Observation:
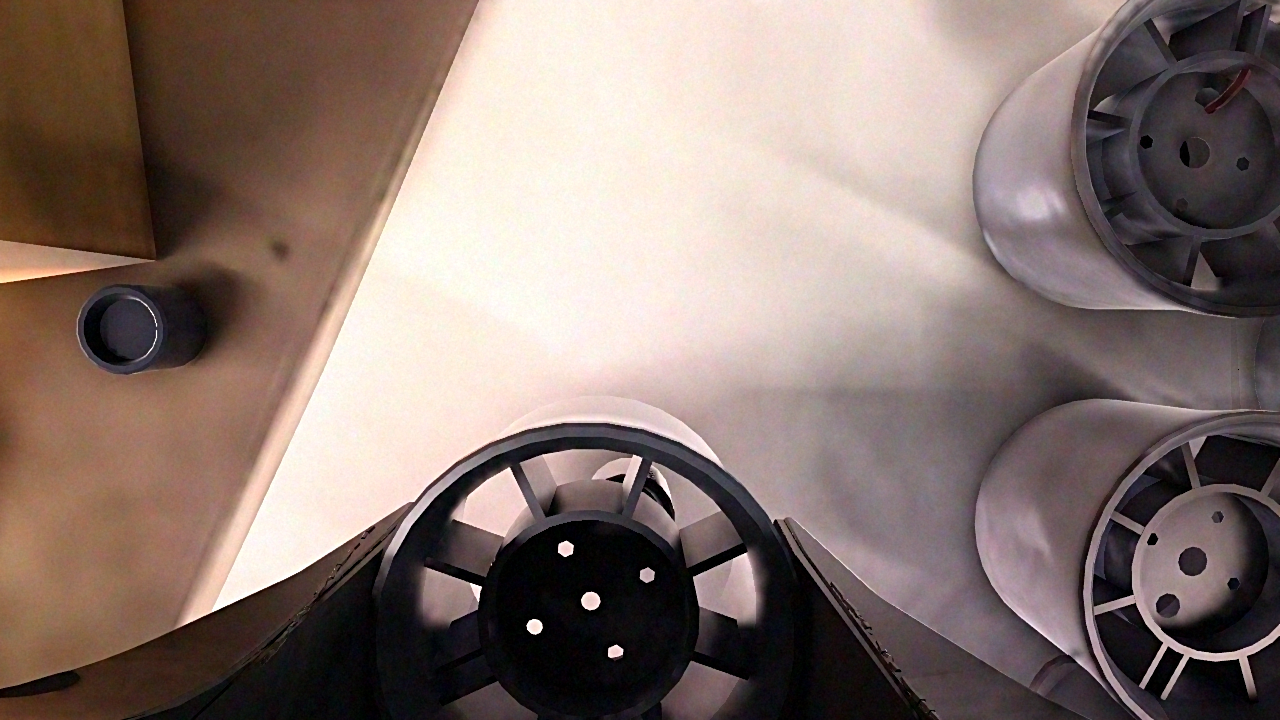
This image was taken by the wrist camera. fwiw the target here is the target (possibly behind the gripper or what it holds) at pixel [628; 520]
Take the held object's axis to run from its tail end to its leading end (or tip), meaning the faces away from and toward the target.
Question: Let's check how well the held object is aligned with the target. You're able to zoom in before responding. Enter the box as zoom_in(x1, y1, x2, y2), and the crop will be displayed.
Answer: zoom_in(380, 220, 880, 720)
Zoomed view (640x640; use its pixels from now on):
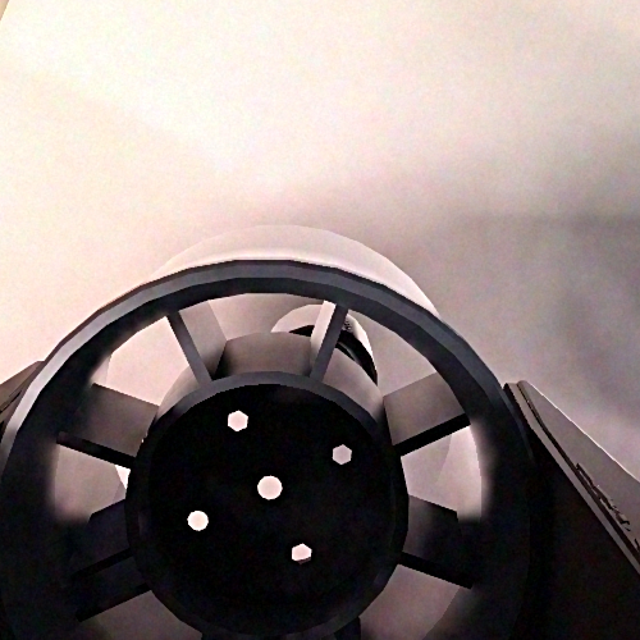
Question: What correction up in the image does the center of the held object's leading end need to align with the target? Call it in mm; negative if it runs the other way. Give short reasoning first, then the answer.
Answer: Leading end at [279, 407], target at [318, 384]
Gap along the axis ≈ 8.9 mm
Pushed straight on, it lands at [281, 392]
Its miss has a component of 8.3 px down in the image
Scale that way ≈ 6.63 px/mm
Offset = 8.3 / 6.63 = 1.3 mm
Final answer: 1.3
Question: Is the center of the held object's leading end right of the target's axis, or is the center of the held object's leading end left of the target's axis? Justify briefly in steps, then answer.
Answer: Leading end at [279, 407], target at [318, 384]
Gap along the axis ≈ 8.9 mm
Pushed straight on, it lands at [281, 392]
Its miss has a component of 37.3 px left
Scale that way ≈ 6.72 px/mm
Offset = 37.3 / 6.72 = 5.6 mm
Final answer: Left
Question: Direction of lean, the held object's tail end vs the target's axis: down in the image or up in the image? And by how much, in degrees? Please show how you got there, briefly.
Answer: Leading end at [279, 407]
50 mm back along its center line: [263, 541]
If it were straight, that would be at [266, 532]
The difference has a component of 8.7 px down in the image
At about 9.83 px/mm, that's 8.7 / 9.83 = 0.9 mm
Its tail end leans asin(0.9 / 50) = 1° that way, so its leading end points up in the image
Final answer: Down, 1°
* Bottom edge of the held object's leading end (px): [280, 587]
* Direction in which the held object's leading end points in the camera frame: [-0.01, -0.08, 1.00]
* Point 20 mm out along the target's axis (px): [319, 419]
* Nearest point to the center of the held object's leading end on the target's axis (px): [318, 398]
